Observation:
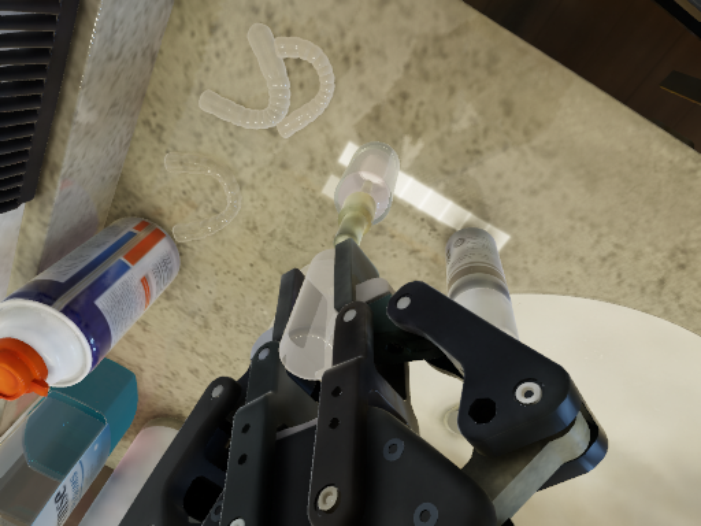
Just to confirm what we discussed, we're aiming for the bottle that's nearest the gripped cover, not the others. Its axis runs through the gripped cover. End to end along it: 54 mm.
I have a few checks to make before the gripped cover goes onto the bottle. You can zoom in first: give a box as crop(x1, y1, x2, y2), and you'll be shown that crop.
crop(250, 180, 420, 350)
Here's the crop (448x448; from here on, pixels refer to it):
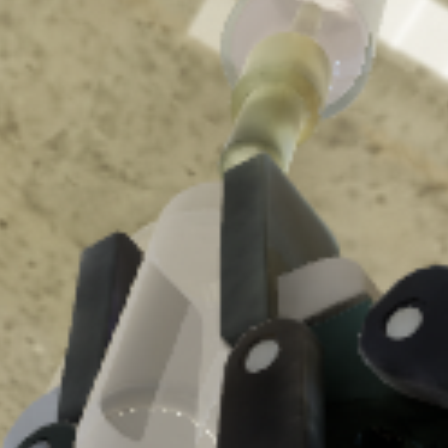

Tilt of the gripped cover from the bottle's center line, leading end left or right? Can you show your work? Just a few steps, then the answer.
Leading end at [222, 243]
30 mm back along its center line: [193, 352]
If it were straight, that would be at [184, 353]
The difference has a component of 8.0 px right
At about 7.6 px/mm, that's 8.0 / 7.6 = 1.1 mm
Its back end leans asin(1.1 / 30) = 2° that way, so its leading end points left
Answer: left

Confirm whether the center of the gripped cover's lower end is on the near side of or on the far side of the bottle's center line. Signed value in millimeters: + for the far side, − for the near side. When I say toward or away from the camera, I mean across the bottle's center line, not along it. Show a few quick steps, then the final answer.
Leading end at [222, 243], bottle at [250, 172]
Gap along the axis ≈ 31.7 mm
Pushed straight on, it lands at [254, 154]
Its miss has a component of 17.4 px to the near side
Scale that way ≈ 5.1 px/mm
Offset = 17.4 / 5.1 = 3.4 mm
Answer: -3.4

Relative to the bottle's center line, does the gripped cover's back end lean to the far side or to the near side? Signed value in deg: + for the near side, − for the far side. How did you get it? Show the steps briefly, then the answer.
If it were straight, the gripped cover would be seen about 31° from end-on
It's seen about 30° from end-on
Its back end leans 31 - 30 = 1° to the near side, so its leading end points to the far side
Answer: +1

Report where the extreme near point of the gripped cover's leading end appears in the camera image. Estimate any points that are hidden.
[243, 184]

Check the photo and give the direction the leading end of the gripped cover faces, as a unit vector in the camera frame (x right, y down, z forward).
[0.10, -0.46, 0.88]
